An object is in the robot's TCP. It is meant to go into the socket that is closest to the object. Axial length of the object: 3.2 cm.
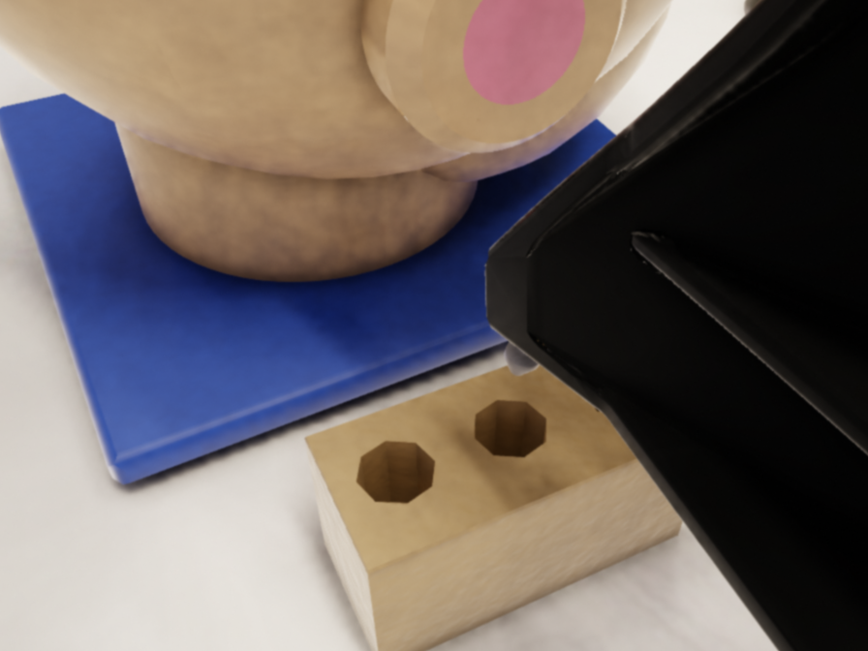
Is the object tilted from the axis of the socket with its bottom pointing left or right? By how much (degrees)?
left, 12°
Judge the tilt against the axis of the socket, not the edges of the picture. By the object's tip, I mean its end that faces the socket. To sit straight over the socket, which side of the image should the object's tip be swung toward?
Right
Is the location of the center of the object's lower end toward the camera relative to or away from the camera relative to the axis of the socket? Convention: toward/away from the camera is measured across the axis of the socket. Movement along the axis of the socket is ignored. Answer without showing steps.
toward
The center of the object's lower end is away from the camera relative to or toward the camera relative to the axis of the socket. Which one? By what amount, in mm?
toward, 3.7 mm
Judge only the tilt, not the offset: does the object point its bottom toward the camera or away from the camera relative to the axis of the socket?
away
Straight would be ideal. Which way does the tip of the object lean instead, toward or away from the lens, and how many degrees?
Away from the lens, 3°
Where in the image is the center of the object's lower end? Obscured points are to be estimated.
(516, 370)
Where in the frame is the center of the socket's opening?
(510, 427)
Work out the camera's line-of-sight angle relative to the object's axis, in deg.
42°
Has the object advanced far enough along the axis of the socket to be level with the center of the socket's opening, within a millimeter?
no
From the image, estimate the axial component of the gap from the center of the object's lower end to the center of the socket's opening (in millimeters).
19.1 mm
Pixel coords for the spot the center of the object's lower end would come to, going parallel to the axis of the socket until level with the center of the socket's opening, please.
(510, 443)
